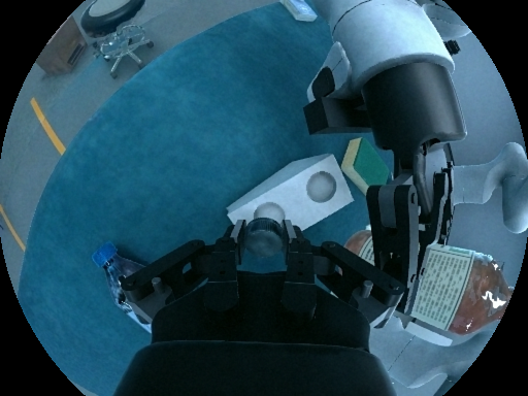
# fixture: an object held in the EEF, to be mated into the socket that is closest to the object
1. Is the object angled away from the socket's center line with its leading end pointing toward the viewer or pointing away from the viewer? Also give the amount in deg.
14° toward

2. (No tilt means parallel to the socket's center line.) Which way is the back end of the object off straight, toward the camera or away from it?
Away from the camera, by 14°.

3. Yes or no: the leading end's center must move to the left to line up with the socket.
no

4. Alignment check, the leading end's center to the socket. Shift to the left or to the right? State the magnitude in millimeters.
6 mm right
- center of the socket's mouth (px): (269, 217)
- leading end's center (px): (263, 232)
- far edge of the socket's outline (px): (269, 231)
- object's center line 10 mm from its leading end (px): (263, 240)
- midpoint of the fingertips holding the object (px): (263, 233)
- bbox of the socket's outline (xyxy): [253, 202, 285, 231]
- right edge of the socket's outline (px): (285, 216)
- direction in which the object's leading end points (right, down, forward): [0.02, -0.49, 0.87]
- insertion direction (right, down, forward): [0.00, -0.26, 0.96]
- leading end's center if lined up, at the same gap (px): (270, 231)
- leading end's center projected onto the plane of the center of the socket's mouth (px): (263, 217)
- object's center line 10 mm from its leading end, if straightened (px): (263, 237)
